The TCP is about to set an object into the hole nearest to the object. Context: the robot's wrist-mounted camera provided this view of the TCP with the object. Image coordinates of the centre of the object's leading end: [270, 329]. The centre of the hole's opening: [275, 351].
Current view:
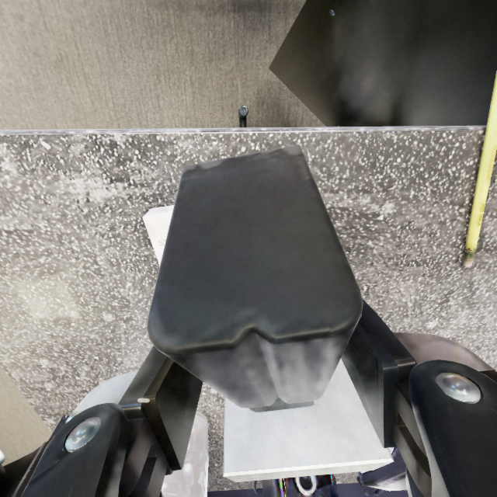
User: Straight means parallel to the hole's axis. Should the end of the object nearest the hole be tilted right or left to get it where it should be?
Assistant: left
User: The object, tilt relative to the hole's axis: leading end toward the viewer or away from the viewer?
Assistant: away
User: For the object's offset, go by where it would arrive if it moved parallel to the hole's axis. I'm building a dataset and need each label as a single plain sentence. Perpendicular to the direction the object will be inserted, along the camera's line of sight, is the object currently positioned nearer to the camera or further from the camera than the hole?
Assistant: It is positioned nearer to the camera.
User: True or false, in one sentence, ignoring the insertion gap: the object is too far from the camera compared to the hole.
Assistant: False, it is not too far from the camera.
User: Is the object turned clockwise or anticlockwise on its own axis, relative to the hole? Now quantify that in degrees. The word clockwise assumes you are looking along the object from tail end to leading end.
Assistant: 1° clockwise
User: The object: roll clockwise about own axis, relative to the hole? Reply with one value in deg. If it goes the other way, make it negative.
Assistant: 1
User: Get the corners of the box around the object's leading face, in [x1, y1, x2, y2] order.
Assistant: [229, 271, 330, 410]
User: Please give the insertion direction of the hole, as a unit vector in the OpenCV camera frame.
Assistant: [0.12, 0.73, 0.67]
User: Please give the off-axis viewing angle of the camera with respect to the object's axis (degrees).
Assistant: 21
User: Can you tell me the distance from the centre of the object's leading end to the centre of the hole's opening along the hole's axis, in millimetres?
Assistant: 39.8
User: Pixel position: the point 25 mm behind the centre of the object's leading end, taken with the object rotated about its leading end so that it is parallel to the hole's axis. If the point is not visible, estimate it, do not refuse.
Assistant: [267, 298]
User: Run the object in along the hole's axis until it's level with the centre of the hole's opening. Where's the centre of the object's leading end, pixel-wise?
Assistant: [274, 364]
